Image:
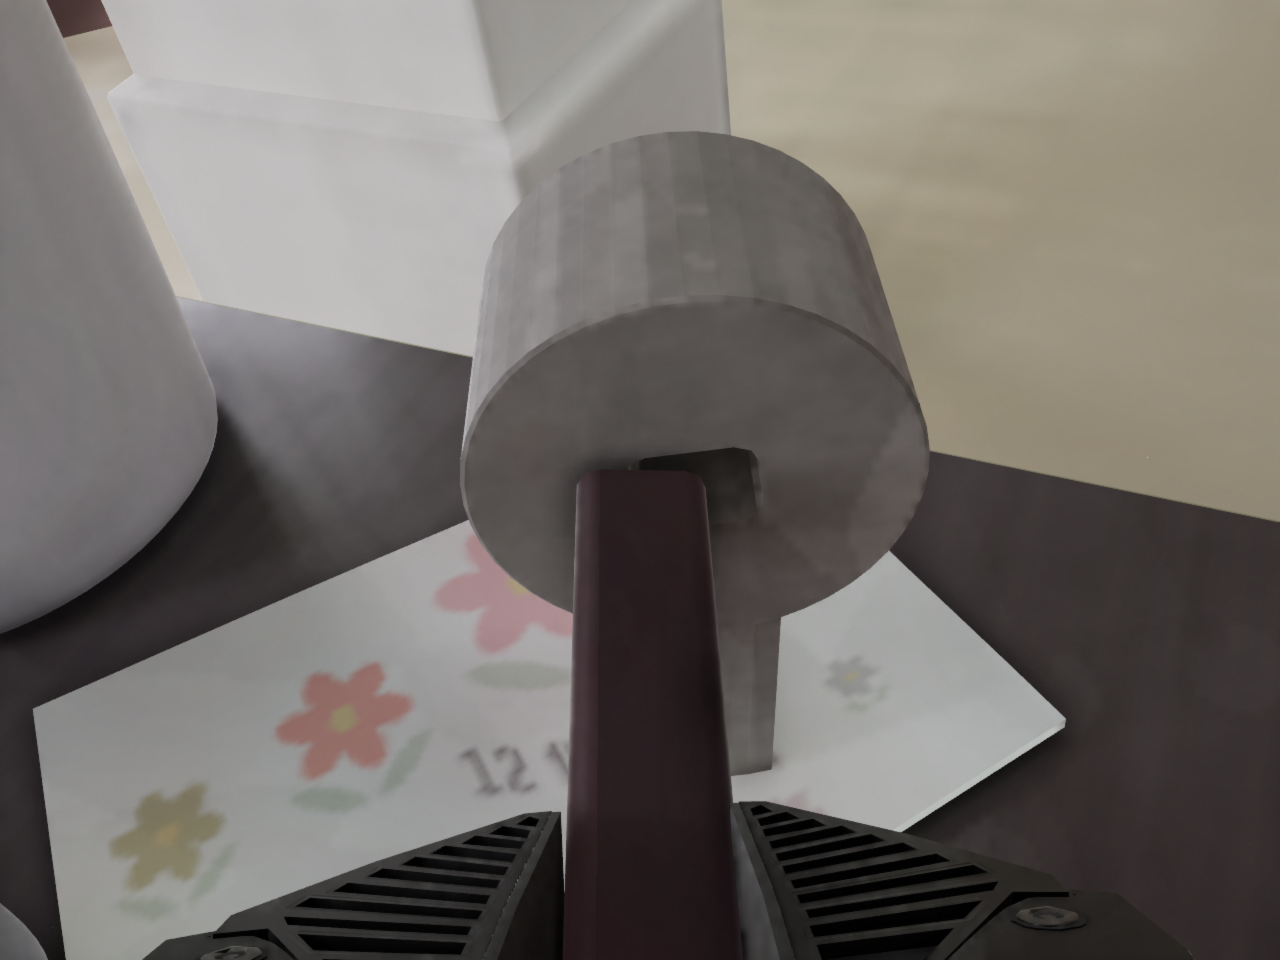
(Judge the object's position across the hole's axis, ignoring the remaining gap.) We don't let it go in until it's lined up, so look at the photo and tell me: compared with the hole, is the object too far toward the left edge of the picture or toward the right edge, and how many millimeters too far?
Toward the left edge, 9 mm
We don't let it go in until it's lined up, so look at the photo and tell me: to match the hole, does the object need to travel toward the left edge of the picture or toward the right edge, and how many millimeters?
Toward the right edge, 9 mm
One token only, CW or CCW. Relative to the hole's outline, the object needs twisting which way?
CCW
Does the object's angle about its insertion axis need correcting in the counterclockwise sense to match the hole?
Yes.
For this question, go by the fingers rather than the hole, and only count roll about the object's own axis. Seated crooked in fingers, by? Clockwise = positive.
+5.5°
